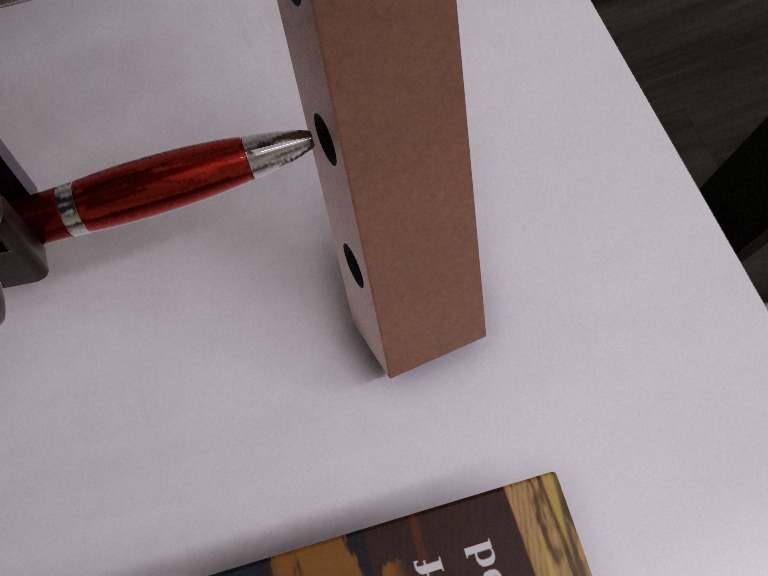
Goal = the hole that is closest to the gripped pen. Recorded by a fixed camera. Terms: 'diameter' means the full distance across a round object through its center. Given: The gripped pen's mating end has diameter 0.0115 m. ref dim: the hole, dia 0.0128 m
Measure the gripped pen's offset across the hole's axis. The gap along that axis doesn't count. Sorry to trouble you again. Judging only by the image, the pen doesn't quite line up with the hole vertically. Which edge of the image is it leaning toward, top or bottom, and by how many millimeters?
Top, 1.2 mm
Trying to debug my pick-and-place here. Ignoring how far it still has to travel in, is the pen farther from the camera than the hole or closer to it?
Closer
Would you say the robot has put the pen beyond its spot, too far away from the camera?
No
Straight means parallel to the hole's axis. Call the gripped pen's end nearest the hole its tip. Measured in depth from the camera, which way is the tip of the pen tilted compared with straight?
Toward the camera
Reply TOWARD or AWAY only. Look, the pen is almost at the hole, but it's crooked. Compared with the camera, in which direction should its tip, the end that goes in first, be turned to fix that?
AWAY
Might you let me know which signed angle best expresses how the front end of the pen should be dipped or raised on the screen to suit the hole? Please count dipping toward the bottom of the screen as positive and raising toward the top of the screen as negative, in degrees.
-3°
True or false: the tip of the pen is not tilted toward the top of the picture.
True
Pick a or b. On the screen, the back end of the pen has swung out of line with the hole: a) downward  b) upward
b
